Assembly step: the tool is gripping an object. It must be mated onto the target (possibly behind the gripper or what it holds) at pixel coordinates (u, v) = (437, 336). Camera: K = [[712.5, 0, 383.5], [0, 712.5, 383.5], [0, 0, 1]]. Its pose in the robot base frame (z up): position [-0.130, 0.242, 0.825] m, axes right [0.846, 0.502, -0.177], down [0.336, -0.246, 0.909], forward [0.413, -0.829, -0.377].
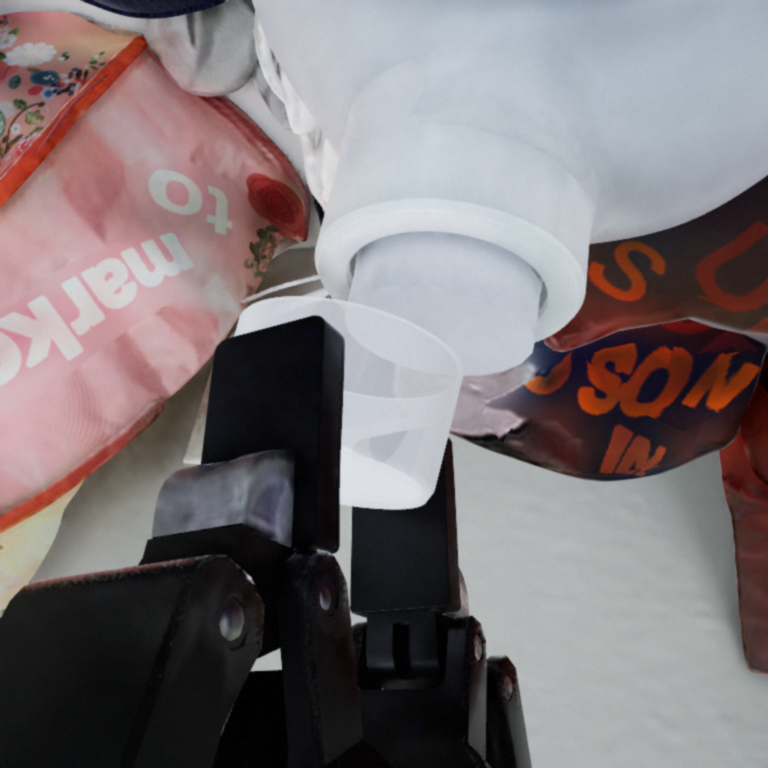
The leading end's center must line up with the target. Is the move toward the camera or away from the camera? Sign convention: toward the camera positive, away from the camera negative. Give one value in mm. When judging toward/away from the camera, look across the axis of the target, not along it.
-3.1
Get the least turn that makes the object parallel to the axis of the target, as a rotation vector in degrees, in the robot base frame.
[-2, 1, 0]
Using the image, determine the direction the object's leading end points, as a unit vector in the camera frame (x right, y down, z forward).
[0.22, -0.91, 0.35]
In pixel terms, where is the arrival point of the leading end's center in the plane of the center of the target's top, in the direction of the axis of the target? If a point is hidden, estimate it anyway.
x=359, y=314
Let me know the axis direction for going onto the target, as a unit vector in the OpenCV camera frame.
[0.18, -0.91, 0.38]
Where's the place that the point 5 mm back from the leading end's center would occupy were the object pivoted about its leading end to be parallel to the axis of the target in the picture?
x=345, y=376
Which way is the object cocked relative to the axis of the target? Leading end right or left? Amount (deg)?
2.1° right
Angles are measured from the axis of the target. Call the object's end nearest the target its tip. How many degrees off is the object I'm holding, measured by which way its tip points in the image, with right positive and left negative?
2.1°
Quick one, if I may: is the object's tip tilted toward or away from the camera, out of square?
Toward
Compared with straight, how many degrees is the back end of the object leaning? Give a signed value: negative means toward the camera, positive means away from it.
+1.6°
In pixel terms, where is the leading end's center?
x=350, y=353
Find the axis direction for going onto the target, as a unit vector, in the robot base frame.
[0.00, 0.00, -1.00]
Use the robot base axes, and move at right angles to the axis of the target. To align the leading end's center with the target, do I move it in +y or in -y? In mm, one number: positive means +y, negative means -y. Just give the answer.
+4.9
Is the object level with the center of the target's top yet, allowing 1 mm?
No
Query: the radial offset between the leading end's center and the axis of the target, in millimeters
17.3
